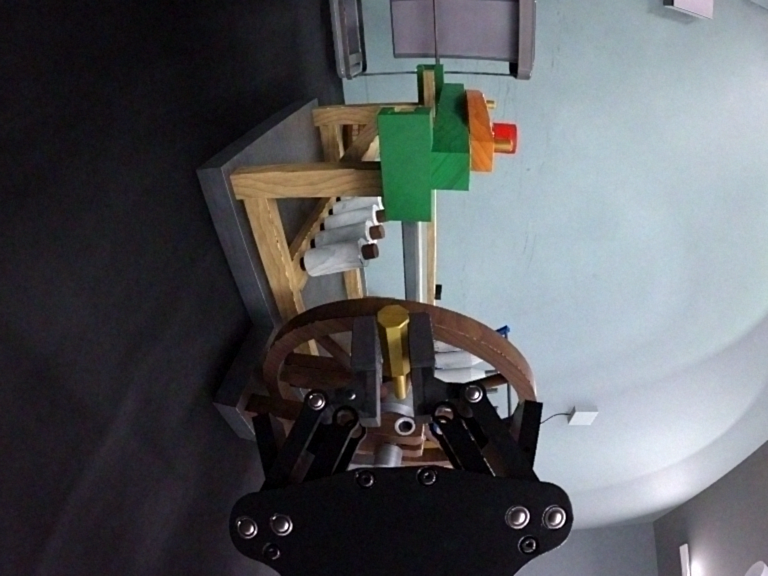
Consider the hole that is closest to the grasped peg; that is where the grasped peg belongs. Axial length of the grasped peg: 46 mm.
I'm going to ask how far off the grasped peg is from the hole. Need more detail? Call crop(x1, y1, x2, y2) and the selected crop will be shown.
crop(330, 350, 440, 460)
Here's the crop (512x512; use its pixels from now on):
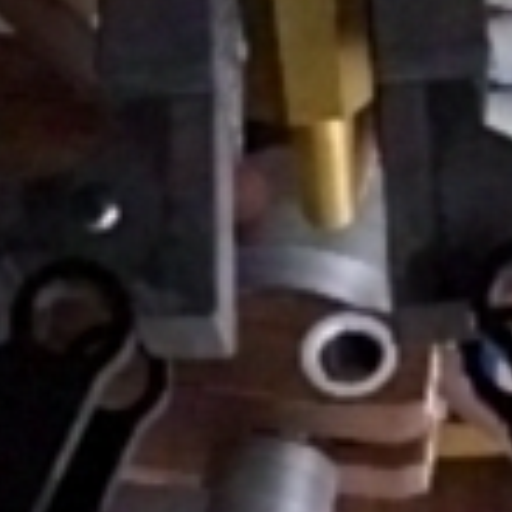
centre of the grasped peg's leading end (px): (329, 210)
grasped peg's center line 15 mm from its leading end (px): (319, 110)
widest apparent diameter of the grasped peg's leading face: 58 px
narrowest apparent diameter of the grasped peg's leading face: 48 px
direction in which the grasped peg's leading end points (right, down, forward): [0.09, 0.75, 0.65]
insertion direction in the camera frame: [0.10, 0.76, 0.64]
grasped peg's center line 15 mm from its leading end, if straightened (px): (317, 108)
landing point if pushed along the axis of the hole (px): (344, 333)
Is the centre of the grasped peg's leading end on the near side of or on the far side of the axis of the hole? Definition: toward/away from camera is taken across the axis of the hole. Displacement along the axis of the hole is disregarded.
far side
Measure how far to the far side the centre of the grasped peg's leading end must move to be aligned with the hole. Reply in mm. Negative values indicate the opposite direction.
-2.4
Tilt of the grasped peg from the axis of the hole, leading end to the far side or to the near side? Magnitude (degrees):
1° to the far side
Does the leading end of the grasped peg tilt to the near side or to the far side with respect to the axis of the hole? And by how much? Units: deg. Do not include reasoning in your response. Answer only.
1° to the far side
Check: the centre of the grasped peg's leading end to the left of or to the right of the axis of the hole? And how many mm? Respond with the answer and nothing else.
0.2 mm left
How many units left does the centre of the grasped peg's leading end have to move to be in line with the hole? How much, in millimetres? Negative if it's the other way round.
-0.2
